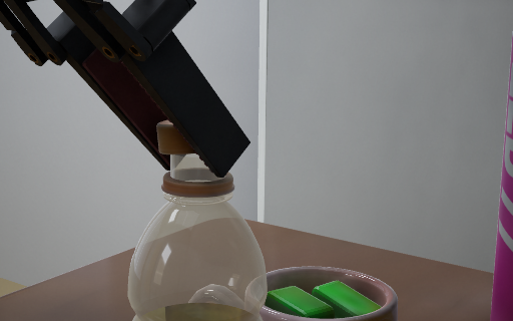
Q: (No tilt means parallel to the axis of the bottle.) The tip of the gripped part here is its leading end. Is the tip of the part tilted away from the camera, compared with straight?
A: No
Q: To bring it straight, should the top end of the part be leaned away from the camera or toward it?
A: Lean it 3 degrees toward the camera.
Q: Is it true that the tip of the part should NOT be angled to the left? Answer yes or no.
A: no
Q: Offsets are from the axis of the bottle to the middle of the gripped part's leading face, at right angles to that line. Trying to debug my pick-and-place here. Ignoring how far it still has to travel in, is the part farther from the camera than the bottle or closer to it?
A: Farther
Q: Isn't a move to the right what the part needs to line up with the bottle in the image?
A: Yes
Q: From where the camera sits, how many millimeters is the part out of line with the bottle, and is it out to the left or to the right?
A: 2 mm, to the left
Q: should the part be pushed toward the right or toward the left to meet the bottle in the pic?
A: toward the right
